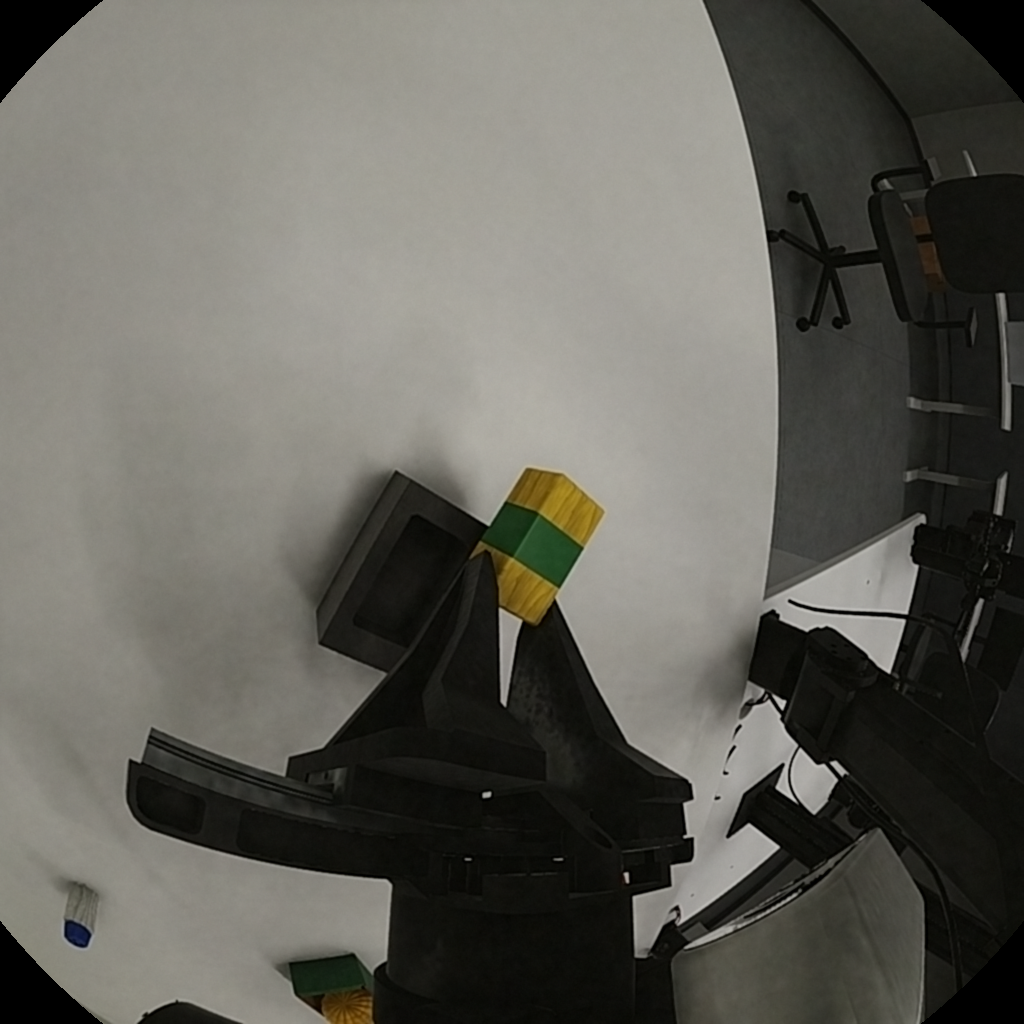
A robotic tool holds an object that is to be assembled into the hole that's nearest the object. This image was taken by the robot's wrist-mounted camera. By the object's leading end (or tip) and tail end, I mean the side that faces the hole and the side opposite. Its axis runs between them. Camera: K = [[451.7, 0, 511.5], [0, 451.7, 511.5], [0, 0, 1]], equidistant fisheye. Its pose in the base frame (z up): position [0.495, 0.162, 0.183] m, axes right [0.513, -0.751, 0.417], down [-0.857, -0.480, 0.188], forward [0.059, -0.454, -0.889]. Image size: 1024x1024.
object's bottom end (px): [515, 537]
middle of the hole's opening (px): [411, 584]
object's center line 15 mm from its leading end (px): [538, 547]
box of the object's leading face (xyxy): [454, 464, 569, 606]
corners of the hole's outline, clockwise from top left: [413, 511], [472, 545], [410, 650], [349, 623]
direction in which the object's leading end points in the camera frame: [-0.50, -0.18, 0.85]
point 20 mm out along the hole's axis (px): [424, 605]

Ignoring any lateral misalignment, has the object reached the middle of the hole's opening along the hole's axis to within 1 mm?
no
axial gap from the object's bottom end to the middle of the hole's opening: 11.1 mm
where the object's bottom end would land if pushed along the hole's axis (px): [502, 530]

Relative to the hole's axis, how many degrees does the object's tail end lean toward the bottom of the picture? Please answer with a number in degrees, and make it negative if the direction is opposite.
0

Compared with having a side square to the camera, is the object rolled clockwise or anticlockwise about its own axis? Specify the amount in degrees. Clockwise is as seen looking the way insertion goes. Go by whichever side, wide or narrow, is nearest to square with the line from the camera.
clockwise, 9°

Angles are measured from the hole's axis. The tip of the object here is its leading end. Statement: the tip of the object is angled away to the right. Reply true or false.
false

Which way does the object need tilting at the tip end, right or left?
Right

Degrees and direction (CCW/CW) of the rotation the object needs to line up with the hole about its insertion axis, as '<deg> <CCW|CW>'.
3 CCW

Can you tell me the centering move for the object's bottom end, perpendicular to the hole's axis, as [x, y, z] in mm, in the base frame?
[-34.1, 20.7, 0.0]

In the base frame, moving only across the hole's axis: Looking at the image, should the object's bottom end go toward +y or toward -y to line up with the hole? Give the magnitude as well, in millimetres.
+y, 20.7 mm

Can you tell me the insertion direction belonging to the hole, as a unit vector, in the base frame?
[0.00, 0.00, -1.00]

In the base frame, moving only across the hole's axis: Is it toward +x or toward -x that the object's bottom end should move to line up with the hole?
-x

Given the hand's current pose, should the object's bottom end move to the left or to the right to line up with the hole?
left

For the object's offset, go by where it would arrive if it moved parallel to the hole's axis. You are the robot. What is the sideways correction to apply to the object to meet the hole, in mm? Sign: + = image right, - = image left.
-36.4 mm

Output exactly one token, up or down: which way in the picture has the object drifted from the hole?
up

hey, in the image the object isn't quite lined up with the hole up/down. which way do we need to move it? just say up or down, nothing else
down
